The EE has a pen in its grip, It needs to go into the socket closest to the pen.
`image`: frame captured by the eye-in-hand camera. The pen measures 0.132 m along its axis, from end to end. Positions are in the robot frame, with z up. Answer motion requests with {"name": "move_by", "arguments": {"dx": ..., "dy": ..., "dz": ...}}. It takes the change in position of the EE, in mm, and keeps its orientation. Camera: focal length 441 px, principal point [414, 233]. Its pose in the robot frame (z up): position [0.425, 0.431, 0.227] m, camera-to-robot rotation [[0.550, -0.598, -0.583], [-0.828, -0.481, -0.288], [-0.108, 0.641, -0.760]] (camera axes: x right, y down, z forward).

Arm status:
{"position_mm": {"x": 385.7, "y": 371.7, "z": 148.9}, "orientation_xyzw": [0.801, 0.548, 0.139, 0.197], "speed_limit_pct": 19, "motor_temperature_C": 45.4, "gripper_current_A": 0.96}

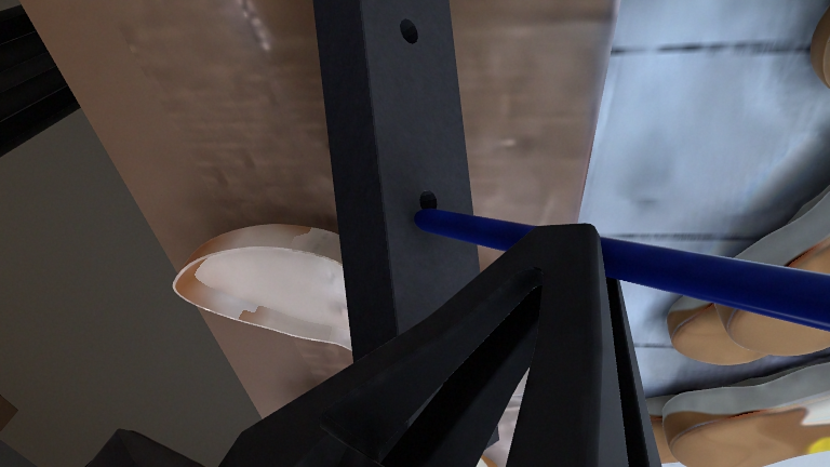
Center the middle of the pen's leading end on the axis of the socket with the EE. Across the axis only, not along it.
{"name": "move_by", "arguments": {"dx": 3.3, "dy": -2.5, "dz": -8.7}}
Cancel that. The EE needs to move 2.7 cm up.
{"name": "move_by", "arguments": {"dx": 0.0, "dy": 0.0, "dz": 27.0}}
